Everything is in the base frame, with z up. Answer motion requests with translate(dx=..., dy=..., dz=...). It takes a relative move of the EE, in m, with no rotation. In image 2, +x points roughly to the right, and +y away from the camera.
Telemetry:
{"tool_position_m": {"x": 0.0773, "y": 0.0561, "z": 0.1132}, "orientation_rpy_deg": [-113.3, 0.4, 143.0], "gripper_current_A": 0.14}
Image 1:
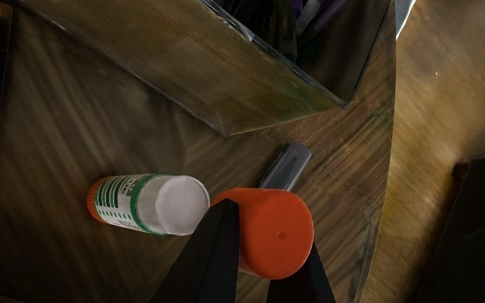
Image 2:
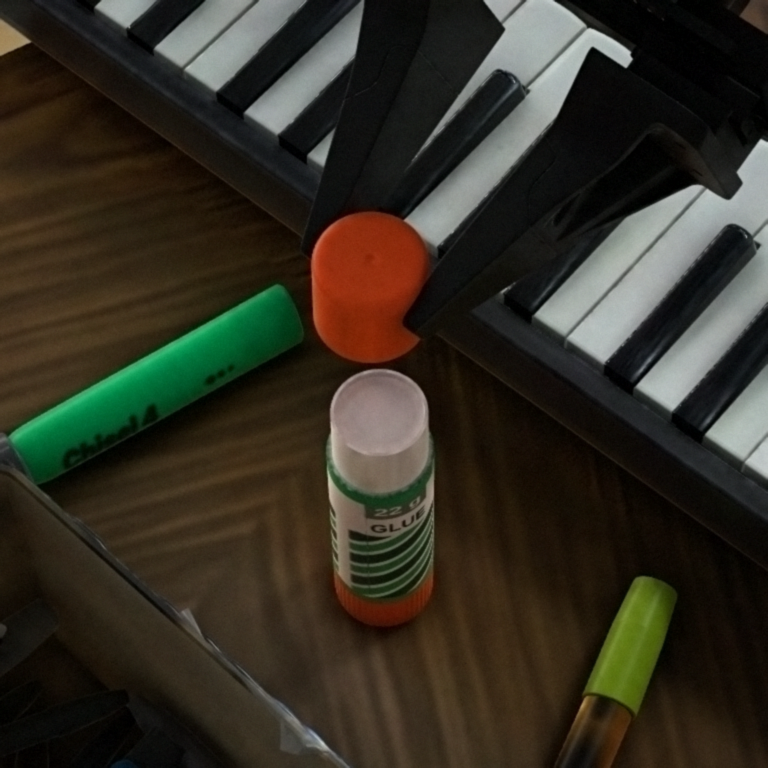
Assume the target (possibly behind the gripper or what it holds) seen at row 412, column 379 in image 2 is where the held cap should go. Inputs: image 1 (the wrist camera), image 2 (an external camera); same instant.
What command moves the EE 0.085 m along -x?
translate(dx=-0.0850, dy=0.0000, dz=0.0000)
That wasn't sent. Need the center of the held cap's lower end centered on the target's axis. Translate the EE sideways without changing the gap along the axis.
translate(dx=0.0017, dy=-0.0068, dz=0.0000)
